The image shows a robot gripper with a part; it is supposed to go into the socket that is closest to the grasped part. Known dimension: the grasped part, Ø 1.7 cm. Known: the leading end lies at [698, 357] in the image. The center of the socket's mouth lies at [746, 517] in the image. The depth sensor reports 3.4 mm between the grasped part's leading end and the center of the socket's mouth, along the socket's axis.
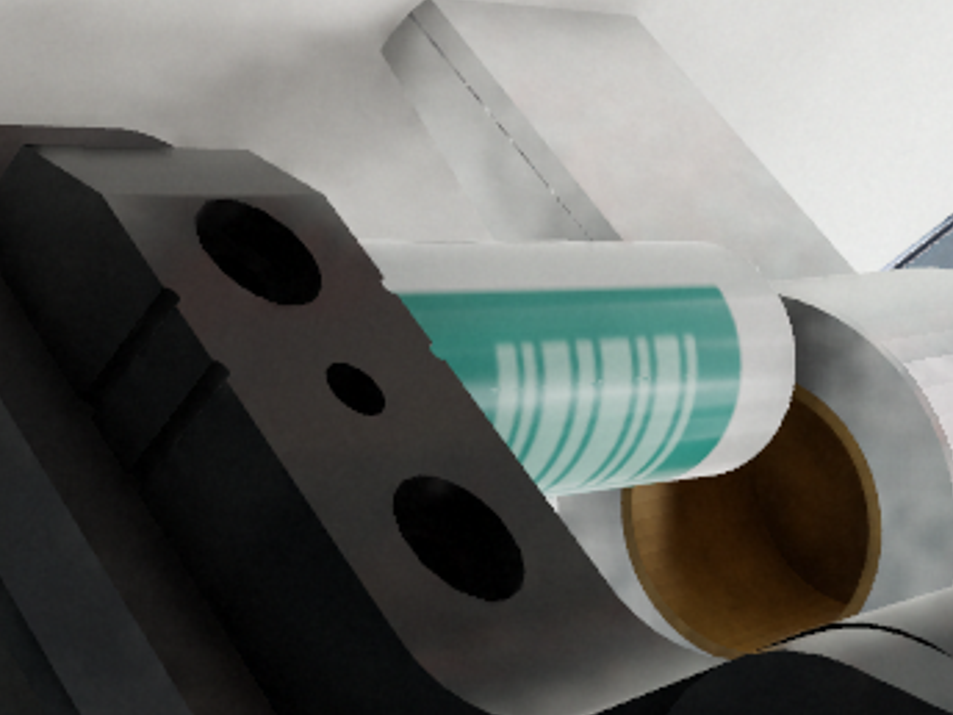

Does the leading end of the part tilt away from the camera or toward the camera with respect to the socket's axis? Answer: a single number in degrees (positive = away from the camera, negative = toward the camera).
-3
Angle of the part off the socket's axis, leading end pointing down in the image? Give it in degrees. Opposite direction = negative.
3
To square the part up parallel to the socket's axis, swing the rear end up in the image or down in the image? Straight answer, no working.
Down
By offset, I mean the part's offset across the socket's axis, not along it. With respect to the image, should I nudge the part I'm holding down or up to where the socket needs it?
down
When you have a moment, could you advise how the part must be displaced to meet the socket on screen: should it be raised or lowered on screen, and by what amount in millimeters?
Lowered, 12 mm
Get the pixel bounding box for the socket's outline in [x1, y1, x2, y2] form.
[632, 382, 868, 653]
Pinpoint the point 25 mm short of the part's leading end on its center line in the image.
[484, 372]
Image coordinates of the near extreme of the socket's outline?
[865, 495]
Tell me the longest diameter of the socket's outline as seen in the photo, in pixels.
274 px
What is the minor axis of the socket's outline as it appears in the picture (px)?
232 px
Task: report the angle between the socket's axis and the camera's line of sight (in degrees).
30°
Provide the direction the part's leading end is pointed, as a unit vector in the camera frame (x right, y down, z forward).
[0.62, 0.05, 0.79]
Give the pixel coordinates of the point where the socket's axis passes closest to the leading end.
[723, 523]
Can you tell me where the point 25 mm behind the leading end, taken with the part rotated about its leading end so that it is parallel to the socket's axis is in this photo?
[503, 386]
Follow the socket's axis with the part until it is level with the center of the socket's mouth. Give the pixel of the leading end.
[721, 354]
